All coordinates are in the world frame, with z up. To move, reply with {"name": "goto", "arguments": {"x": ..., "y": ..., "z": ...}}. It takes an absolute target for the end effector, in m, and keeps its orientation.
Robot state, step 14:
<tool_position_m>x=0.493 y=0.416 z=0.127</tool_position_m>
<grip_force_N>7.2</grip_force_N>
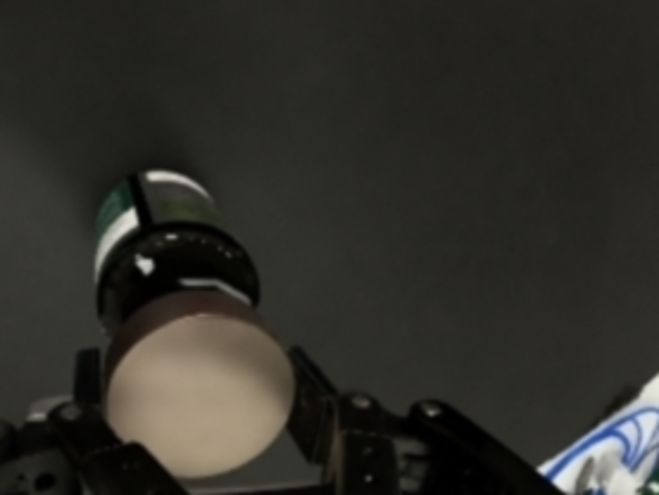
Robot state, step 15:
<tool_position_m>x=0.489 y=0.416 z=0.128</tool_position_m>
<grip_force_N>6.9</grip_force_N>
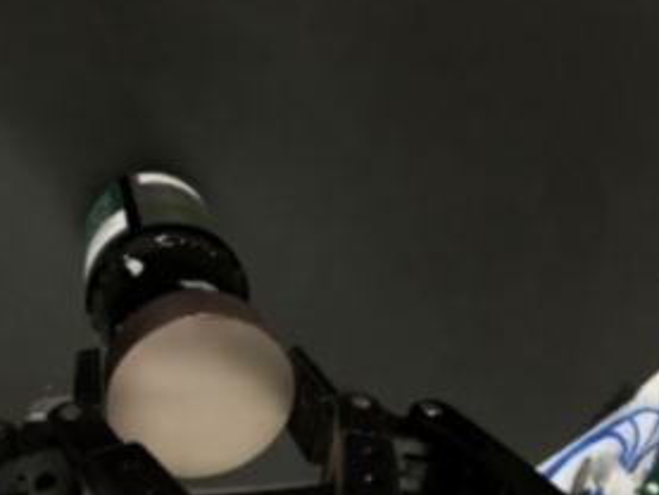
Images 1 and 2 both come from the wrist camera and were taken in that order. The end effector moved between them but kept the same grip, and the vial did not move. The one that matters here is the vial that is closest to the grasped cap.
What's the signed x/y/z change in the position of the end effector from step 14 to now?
x=-0.004 y=0.000 z=0.001

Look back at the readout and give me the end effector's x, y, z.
x=0.489 y=0.416 z=0.128

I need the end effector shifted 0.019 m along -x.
{"name": "goto", "arguments": {"x": 0.470, "y": 0.416, "z": 0.128}}
